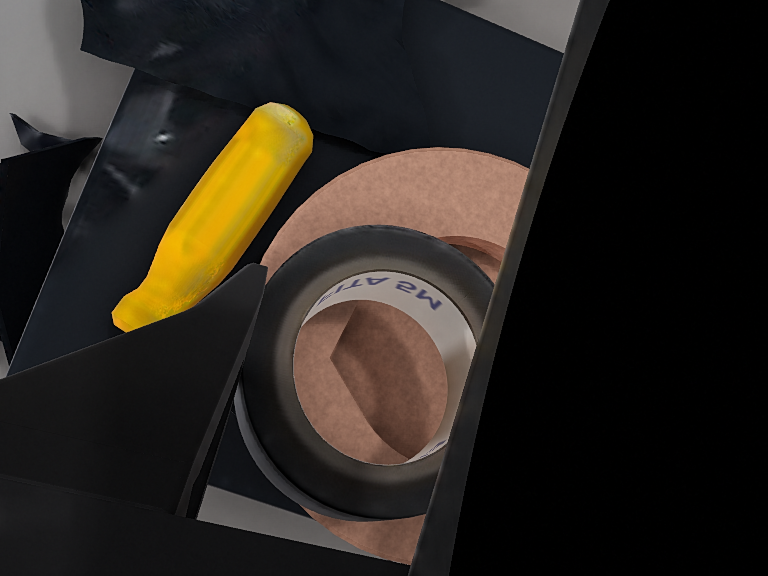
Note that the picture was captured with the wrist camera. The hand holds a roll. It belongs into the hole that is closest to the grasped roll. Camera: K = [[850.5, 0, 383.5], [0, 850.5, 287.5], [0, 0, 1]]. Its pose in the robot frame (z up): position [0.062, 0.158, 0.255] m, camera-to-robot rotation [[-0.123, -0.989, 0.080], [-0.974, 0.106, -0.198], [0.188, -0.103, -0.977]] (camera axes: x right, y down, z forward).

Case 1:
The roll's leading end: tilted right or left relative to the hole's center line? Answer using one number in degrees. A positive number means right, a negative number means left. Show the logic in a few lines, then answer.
Leading end at [356, 385]
10 mm back along its center line: [367, 376]
If it were straight, that would be at [365, 385]
The difference has a component of 2.0 px right
At about 5.69 px/mm, that's 2.0 / 5.69 = 0.4 mm
Its tail end leans asin(0.4 / 10) = 2° that way, so its leading end points left
Final answer: -2
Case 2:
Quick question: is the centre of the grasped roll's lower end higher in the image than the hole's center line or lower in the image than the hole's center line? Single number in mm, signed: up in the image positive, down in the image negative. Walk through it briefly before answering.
Leading end at [356, 385], hole at [452, 352]
Gap along the axis ≈ 20.7 mm
Pushed straight in, it lands at [341, 384]
Its miss has a component of 32.4 px down in the image
Scale that way ≈ 4.75 px/mm
Offset = 32.4 / 4.75 = 6.8 mm
Final answer: -6.8
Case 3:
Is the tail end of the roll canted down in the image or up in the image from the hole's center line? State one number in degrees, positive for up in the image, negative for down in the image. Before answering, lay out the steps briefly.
Leading end at [356, 385]
10 mm back along its center line: [367, 376]
If it were straight, that would be at [365, 385]
The difference has a component of 9.4 px up in the image
At about 5.81 px/mm, that's 9.4 / 5.81 = 1.6 mm
Its tail end leans asin(1.6 / 10) = 9° that way, so its leading end points down in the image
Final answer: 9
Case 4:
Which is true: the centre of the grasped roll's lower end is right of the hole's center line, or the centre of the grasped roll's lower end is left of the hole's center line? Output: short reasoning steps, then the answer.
Leading end at [356, 385], hole at [452, 352]
Gap along the axis ≈ 20.7 mm
Pushed straight in, it lands at [341, 384]
Its miss has a component of 111.5 px left
Scale that way ≈ 4.63 px/mm
Offset = 111.5 / 4.63 = 24.1 mm
Final answer: left
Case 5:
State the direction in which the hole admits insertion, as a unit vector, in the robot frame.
[0.00, 0.00, -1.00]
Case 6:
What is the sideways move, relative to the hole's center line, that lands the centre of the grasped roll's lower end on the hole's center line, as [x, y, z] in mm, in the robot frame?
[3.7, -24.7, 0.0]
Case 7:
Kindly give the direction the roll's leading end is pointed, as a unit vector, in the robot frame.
[-0.16, 0.06, -0.99]
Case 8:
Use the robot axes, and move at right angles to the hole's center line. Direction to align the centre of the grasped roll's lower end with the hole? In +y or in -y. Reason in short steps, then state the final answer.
Move right ≈ 24.1 mm, along [-0.13, -0.99, 0.00]
Move down in the image ≈ -6.8 mm, along [-0.99, 0.13, 0.00]
y: 24.1 × -0.99 + -6.8 × 0.13 = -24.7 mm
Final answer: -y
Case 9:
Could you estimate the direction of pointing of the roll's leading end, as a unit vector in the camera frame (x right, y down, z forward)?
[-0.22, 0.26, 0.94]
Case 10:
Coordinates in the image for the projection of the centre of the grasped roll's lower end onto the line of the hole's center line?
[481, 349]
